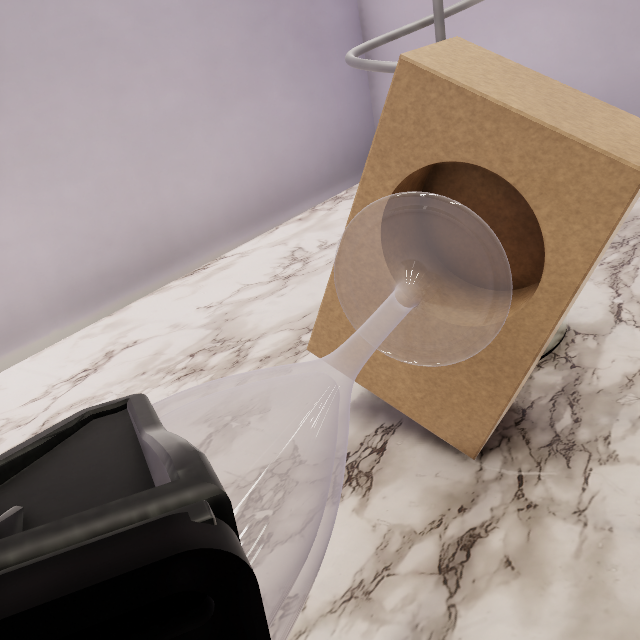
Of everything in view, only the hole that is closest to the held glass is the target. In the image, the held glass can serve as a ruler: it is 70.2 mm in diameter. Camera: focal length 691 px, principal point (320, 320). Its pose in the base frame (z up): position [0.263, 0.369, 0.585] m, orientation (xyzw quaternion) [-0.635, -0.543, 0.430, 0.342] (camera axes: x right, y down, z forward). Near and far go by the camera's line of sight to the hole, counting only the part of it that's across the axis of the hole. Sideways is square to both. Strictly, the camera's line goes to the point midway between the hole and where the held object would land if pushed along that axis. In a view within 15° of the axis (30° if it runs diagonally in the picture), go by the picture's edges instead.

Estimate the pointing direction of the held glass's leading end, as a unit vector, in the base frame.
[-0.89, 0.46, -0.06]
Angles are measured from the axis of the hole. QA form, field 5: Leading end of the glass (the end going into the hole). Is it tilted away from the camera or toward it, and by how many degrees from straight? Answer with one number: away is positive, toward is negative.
9°
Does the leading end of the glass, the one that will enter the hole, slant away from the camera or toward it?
away
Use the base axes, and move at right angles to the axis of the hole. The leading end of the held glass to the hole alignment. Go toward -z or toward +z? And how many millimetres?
+z, 2.2 mm
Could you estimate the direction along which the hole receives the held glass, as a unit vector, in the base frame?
[-0.81, 0.59, 0.00]
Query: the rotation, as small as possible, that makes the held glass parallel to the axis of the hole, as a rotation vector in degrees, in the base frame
[2, 3, -9]
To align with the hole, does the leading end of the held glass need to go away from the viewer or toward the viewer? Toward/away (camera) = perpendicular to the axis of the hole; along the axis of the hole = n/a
Toward
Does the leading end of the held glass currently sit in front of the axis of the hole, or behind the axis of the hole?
Behind
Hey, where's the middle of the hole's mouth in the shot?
(457, 247)
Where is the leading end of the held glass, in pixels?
(419, 281)
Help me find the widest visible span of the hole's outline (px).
175 px
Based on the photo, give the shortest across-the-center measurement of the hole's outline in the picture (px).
152 px
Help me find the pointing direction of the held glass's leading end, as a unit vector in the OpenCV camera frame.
[0.42, -0.38, 0.82]
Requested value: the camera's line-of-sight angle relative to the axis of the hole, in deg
31°
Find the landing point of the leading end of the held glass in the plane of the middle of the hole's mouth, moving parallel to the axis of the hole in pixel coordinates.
(452, 252)
